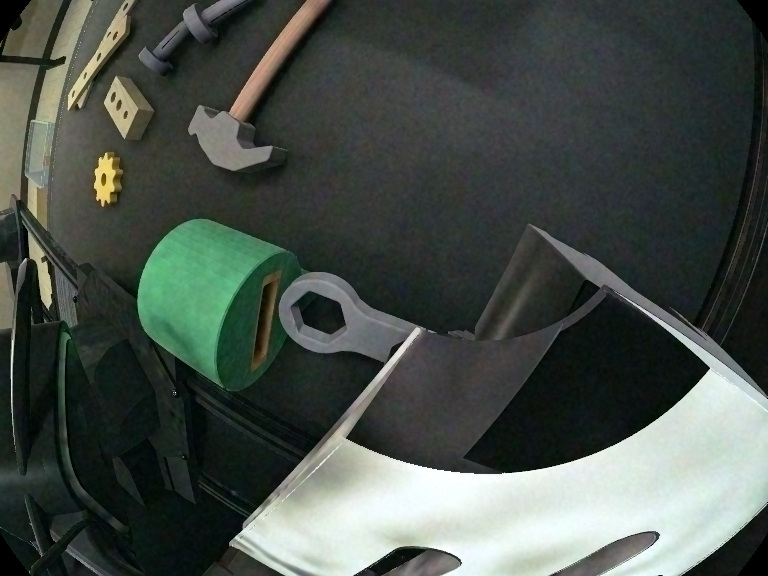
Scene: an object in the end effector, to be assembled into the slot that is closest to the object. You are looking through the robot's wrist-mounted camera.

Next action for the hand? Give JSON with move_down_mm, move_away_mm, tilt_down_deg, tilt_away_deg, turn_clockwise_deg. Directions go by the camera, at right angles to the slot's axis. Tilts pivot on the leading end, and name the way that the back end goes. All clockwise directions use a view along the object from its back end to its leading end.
{"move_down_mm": 13.1, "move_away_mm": -3.2, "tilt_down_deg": 3, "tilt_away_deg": -9, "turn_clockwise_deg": 7}
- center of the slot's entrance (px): [264, 323]
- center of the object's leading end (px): [282, 299]
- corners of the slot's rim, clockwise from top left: [263, 285], [279, 278], [266, 354], [252, 365]
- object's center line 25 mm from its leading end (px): [333, 319]
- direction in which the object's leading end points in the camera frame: [-0.94, -0.35, -0.04]
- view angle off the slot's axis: 65°
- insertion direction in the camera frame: [-0.92, -0.36, 0.12]
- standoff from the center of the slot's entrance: 0.002 m
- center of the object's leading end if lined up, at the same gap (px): [267, 325]
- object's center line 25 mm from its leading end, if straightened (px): [331, 321]
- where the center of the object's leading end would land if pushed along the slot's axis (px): [279, 298]
